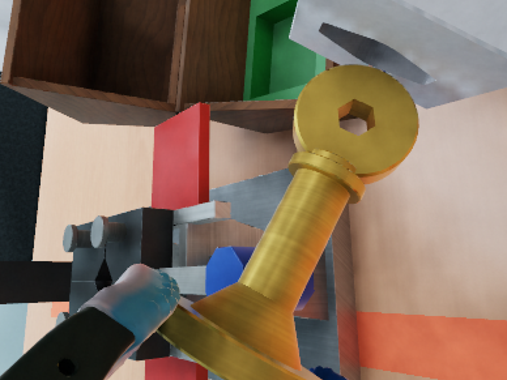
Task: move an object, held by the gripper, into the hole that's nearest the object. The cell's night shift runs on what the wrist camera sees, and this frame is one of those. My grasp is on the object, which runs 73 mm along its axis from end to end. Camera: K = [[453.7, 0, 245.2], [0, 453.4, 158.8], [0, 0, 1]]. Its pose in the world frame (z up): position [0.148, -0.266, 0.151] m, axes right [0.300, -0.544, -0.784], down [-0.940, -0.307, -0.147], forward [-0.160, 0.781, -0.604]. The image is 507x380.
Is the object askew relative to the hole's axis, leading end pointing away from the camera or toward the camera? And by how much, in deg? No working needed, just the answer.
Away, 16.8 degrees
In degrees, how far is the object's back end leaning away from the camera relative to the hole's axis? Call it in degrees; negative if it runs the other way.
-16.8
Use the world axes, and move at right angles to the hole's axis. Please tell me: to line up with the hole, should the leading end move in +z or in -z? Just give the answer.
+z
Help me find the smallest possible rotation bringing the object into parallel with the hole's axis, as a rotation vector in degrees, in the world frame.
[-3, -12, -11]
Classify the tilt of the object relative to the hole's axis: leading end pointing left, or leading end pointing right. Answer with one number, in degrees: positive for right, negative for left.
-0.4
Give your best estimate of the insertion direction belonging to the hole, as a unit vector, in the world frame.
[0.98, 0.00, -0.22]
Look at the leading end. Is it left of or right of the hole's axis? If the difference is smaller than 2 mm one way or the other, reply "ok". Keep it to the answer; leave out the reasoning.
Right
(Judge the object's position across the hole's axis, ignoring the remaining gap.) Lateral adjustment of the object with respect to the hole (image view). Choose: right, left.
Left
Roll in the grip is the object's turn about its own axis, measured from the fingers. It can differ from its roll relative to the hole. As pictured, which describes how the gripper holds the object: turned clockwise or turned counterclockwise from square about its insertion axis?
It's held turned counterclockwise from square.
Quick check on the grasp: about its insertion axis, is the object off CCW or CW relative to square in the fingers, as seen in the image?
CCW
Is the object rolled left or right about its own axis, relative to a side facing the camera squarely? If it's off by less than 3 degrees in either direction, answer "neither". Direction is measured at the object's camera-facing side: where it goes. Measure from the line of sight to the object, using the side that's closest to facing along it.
neither
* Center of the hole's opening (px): (374, 54)
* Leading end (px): (377, 77)
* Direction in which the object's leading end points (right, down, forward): [0.48, -0.84, 0.26]
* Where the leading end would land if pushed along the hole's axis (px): (386, 60)
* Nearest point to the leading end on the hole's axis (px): (366, 71)
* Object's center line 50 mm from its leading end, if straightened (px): (281, 258)
